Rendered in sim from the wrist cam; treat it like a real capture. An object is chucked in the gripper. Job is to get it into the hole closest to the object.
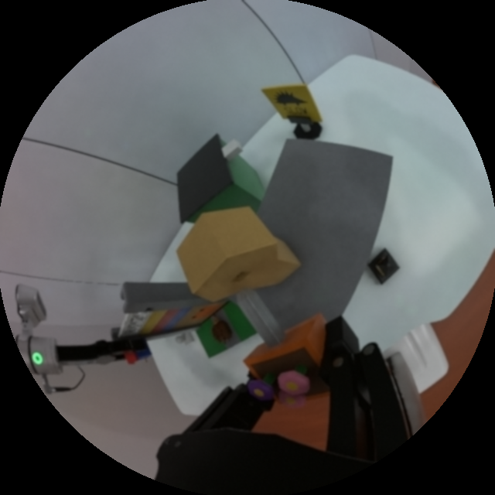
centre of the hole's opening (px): [241, 276]
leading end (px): [241, 290]
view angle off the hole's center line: 69.9°
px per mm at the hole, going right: 2.1
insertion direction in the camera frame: [-0.50, -0.74, 0.46]
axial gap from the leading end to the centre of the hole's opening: 7.7 mm
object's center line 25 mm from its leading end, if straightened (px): [272, 339]
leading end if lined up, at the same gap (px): [248, 290]
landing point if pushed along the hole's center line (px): [233, 276]
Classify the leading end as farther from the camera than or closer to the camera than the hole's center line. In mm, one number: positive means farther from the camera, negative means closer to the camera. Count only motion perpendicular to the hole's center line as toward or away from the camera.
-6.0
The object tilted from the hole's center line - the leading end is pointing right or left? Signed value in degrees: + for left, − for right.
3.3
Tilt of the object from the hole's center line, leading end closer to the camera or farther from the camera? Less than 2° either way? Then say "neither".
closer
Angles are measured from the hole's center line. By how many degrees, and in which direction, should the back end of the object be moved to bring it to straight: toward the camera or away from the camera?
11.3°, toward the camera
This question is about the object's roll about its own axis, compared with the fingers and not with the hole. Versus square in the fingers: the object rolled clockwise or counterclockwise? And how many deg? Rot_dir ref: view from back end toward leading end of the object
Can't tell exactly from this view: probably between 12.0° clockwise and 18.0° counterclockwise. I'd look again from closer, or from another side.
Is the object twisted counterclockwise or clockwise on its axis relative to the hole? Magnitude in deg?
Can't tell exactly from this view: somewhere between 11.0° clockwise and 19.0° counterclockwise. I'd look again from closer, or from another side.
